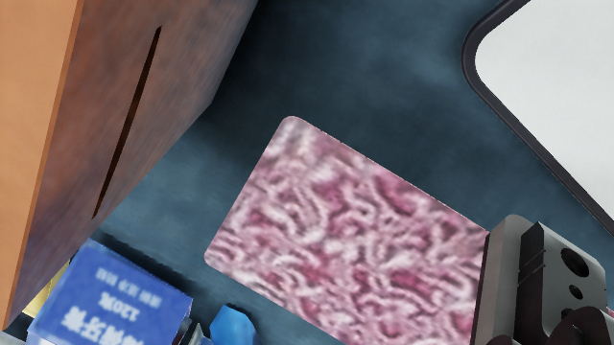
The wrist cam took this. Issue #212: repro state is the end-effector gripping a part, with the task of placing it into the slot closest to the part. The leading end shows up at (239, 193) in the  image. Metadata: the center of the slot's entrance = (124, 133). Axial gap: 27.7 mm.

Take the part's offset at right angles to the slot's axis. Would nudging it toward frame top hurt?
Yes
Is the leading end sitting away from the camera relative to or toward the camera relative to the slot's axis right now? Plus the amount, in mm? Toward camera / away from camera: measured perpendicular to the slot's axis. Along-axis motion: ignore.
away, 12 mm
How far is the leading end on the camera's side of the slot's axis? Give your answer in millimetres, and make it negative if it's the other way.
-12
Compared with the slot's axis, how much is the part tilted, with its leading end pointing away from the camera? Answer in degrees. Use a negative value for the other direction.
-1
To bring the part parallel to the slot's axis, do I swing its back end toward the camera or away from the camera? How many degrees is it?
toward, 1°
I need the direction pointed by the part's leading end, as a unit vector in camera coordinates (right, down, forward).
[-0.85, -0.52, -0.05]
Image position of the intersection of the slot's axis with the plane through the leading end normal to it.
(233, 199)
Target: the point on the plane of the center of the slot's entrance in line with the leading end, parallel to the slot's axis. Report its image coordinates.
(139, 132)
